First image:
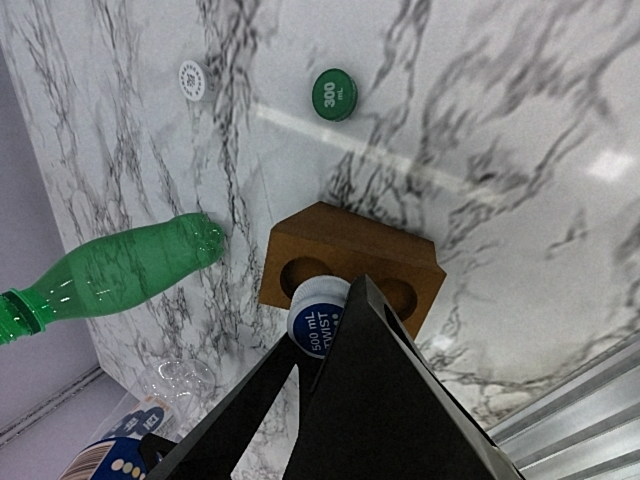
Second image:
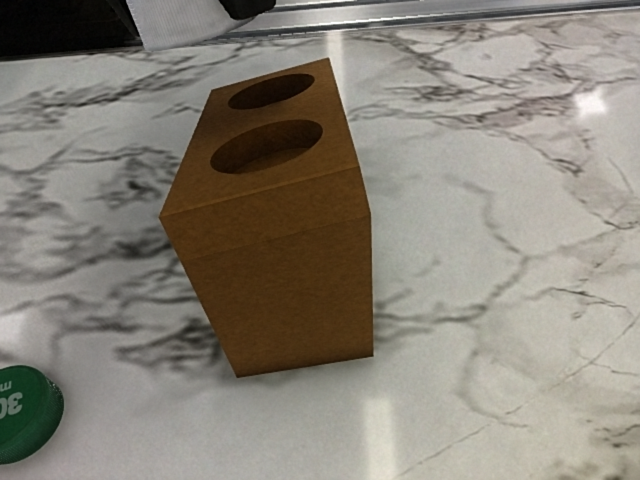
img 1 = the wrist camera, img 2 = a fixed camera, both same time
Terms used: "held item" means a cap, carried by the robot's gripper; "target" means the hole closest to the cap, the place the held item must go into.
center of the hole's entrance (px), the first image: (306, 281)
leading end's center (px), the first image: (326, 305)
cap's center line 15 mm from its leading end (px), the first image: (324, 330)
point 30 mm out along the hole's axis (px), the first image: (298, 314)
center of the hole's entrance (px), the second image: (266, 144)
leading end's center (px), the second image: (201, 31)
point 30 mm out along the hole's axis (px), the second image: (228, 32)
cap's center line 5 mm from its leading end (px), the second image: (194, 11)
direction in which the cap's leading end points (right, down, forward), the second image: [0.24, 0.81, 0.53]
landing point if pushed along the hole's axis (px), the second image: (240, 137)
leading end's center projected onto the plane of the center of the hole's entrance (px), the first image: (328, 274)
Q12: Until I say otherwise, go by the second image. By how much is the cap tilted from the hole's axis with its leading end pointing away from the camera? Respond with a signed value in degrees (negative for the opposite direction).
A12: 0
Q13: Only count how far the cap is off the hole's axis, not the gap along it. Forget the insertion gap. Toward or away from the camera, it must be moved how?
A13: Toward the camera
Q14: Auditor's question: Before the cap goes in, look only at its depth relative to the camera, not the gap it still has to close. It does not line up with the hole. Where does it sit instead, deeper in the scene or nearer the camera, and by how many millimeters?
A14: Deeper in the scene, 12.1 mm
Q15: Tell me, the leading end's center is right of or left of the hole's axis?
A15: left
